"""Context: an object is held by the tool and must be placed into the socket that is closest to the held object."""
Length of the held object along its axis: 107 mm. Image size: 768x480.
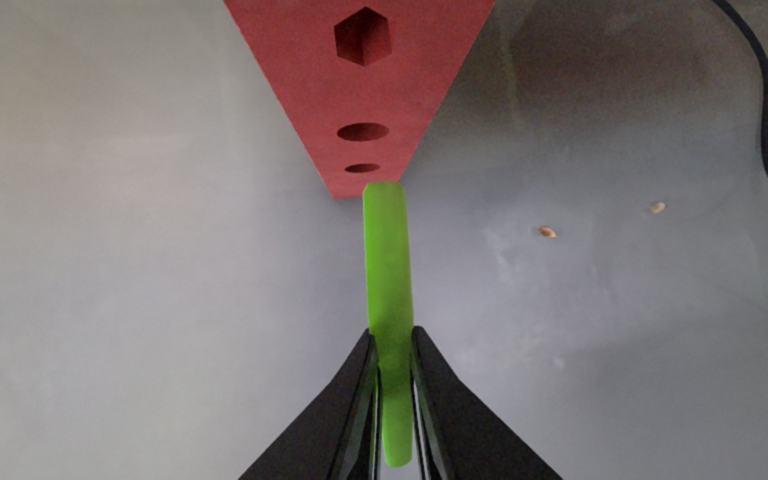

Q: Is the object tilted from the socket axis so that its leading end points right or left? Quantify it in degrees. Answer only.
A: Right, 4.6 degrees
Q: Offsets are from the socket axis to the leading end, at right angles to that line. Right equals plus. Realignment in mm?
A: -5.0 mm
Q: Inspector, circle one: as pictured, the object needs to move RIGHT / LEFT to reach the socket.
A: Left
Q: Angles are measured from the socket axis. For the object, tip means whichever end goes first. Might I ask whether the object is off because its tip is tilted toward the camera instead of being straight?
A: Yes
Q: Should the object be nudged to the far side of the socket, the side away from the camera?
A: Yes
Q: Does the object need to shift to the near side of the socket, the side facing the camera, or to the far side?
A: far
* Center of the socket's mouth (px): (363, 132)
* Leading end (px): (383, 183)
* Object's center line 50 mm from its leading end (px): (391, 316)
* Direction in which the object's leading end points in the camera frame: [-0.06, -1.00, -0.06]
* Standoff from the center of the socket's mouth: 22.2 mm
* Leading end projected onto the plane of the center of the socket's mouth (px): (375, 124)
